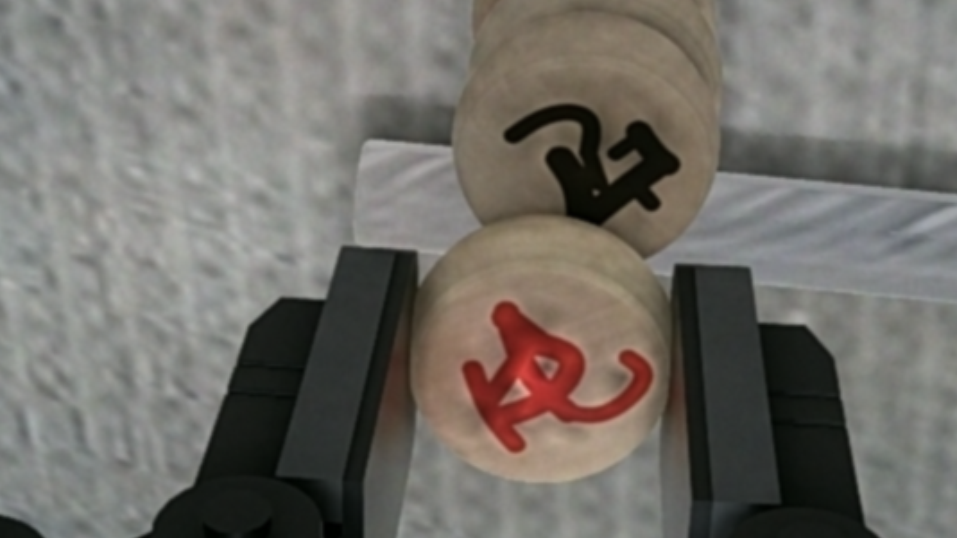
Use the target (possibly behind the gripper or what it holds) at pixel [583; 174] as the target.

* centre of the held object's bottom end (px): (543, 318)
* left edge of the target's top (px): (457, 164)
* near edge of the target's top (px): (592, 62)
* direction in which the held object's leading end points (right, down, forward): [0.06, -0.47, 0.88]
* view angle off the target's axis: 32°
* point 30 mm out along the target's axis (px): (570, 372)
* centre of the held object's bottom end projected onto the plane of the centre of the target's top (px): (545, 295)
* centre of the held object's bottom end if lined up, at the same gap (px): (582, 196)
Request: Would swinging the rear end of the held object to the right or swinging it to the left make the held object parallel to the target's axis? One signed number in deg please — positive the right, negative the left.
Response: 0
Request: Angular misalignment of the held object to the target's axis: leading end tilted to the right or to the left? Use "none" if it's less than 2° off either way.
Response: none
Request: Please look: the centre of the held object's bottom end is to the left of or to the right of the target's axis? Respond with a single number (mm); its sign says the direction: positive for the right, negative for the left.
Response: -3
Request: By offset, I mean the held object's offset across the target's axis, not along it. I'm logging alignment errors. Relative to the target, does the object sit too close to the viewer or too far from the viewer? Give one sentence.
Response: It sits too far from the viewer.
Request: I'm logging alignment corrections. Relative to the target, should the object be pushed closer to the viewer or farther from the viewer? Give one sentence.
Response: It should be pushed closer to the viewer.
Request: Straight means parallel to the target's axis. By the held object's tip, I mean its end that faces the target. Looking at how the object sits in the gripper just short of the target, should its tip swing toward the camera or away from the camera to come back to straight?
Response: Its tip should swing 5° toward the camera.
